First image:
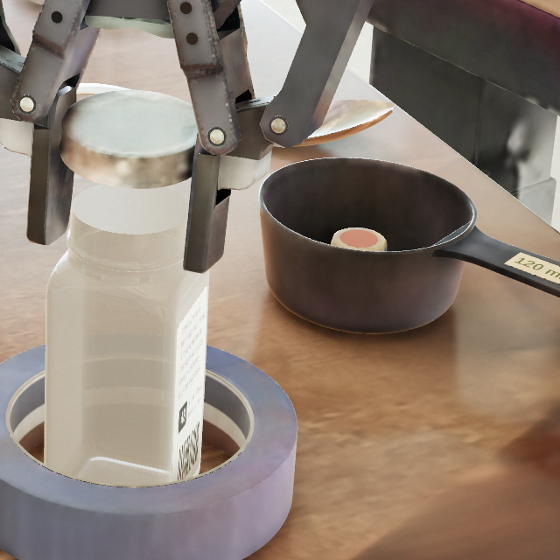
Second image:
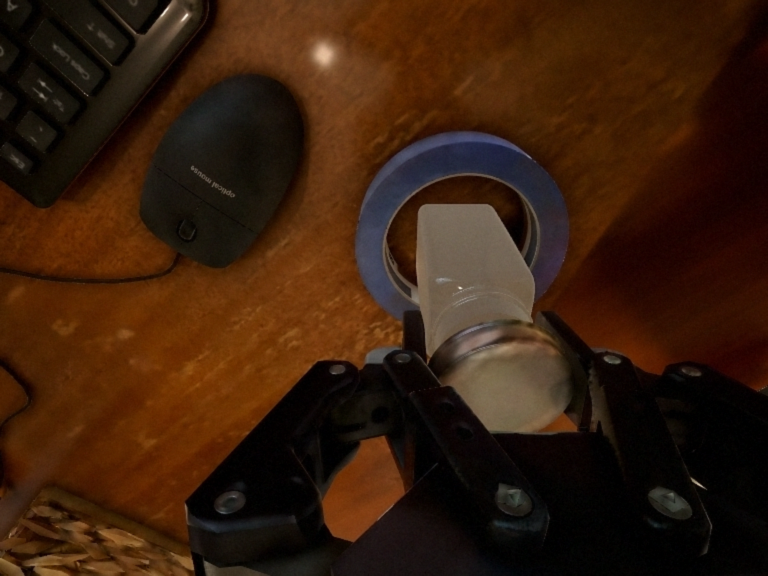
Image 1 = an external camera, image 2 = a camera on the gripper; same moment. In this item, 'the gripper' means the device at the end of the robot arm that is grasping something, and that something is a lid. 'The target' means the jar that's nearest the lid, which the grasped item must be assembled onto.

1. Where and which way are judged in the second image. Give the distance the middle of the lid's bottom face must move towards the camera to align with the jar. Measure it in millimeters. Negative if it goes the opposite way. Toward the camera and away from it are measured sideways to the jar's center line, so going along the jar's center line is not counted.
-5.4
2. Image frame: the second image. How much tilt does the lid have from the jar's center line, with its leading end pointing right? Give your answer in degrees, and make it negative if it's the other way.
-1
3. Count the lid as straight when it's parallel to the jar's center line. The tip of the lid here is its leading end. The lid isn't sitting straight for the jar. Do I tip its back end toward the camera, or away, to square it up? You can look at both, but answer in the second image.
Toward
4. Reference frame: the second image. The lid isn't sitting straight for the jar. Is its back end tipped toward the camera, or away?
Away
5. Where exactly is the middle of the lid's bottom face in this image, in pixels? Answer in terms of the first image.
(133, 153)
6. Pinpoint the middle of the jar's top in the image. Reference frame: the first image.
(131, 206)
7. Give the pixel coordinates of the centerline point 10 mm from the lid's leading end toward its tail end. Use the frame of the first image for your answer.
(135, 124)
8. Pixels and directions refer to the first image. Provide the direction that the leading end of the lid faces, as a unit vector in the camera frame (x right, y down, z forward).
[-0.07, 0.84, 0.53]
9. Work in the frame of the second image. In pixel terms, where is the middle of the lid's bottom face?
(494, 372)
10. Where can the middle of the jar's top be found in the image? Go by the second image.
(487, 354)
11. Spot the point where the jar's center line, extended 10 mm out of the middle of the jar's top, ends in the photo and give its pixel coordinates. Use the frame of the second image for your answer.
(493, 373)
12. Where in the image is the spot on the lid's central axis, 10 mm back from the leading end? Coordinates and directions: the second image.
(501, 396)
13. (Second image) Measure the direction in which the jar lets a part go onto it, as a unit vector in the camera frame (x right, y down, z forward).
[0.02, -0.51, 0.86]
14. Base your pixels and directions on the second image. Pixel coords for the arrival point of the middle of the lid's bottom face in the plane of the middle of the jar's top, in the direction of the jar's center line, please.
(485, 343)
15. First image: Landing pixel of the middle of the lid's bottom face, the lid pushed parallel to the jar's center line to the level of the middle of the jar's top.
(132, 198)
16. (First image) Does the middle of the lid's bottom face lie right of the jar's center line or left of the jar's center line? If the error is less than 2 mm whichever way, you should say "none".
none
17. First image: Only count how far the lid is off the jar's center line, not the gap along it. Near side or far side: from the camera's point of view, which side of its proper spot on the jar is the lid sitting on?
Far side
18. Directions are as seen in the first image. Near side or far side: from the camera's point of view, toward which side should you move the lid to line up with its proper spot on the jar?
Near side
